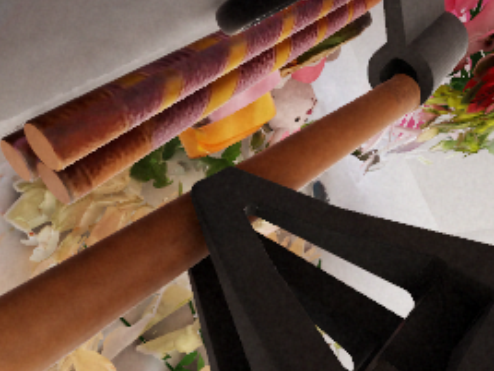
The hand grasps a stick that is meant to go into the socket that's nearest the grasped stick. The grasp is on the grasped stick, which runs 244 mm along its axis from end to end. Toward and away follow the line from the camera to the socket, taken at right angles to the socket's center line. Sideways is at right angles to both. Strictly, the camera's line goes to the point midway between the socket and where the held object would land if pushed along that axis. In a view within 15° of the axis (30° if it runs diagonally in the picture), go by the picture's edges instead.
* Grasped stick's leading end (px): (403, 93)
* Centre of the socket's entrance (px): (398, 78)
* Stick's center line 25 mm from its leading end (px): (377, 109)
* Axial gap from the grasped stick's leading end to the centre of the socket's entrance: 9 mm
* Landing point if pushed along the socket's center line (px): (410, 85)
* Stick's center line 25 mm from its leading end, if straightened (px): (381, 117)
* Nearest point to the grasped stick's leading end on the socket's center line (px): (391, 85)

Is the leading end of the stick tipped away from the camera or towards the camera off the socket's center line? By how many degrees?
4 deg away

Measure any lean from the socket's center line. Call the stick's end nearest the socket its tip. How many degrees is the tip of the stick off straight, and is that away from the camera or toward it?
4°, away from the camera

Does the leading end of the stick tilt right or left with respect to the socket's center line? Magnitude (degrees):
8 deg right

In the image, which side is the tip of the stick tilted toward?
Right
